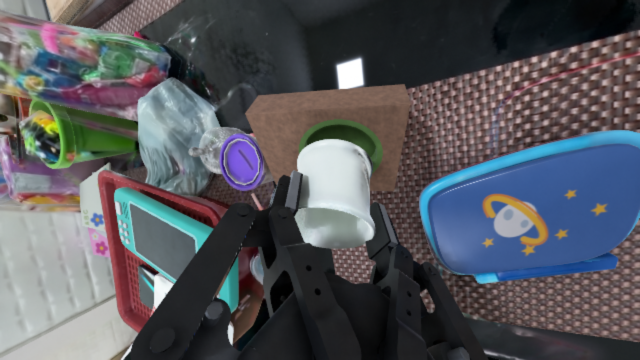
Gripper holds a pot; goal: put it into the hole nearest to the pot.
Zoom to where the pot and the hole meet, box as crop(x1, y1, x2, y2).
crop(220, 60, 420, 260)
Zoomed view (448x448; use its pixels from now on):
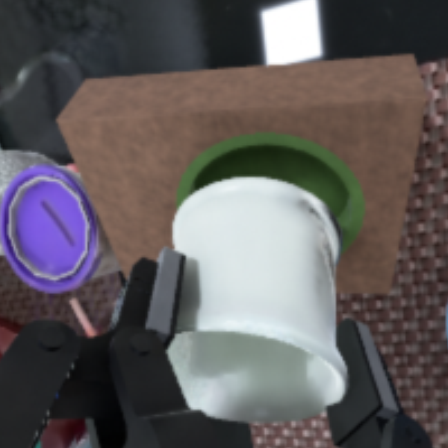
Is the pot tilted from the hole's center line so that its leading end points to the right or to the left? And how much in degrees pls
0 degrees
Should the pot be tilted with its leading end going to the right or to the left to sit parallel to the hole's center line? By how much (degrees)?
0 degrees
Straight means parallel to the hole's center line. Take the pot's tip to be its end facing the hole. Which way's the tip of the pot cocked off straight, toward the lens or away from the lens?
Toward
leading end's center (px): (256, 238)
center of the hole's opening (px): (267, 215)
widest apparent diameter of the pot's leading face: 167 px
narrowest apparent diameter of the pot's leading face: 112 px
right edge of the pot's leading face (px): (339, 248)
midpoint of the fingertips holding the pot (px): (255, 309)
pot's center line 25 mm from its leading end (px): (249, 290)
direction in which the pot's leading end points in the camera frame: [0.14, -0.78, 0.61]
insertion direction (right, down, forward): [0.14, -0.73, 0.67]
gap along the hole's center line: 15 mm
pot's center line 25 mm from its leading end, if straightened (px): (249, 287)
